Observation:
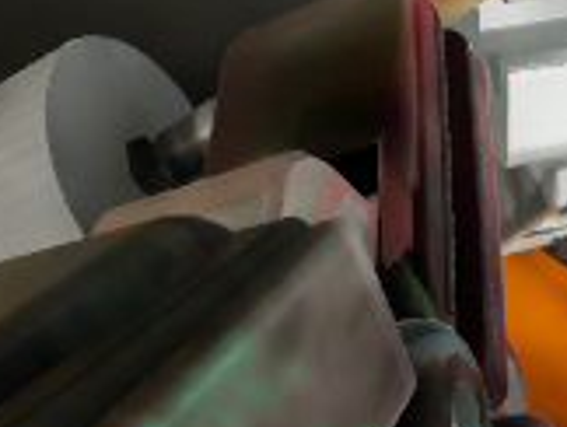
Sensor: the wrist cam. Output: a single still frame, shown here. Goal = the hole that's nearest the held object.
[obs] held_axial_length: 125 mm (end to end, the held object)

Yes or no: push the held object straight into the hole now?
No. Tilt the held object's tail end 6° toward the bottom of the picture and 8° to the near side, pivoting on its leading end. Move the held object 1.9 mm to the near side. Then push it straight in.
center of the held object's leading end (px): [169, 162]
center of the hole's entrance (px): [149, 168]
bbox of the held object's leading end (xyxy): [150, 135, 188, 189]
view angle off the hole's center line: 58°
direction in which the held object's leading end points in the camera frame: [-0.81, 0.53, 0.23]
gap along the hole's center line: 1.5 mm
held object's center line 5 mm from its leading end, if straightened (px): [205, 145]
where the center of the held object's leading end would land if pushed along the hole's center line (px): [159, 166]
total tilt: 10°
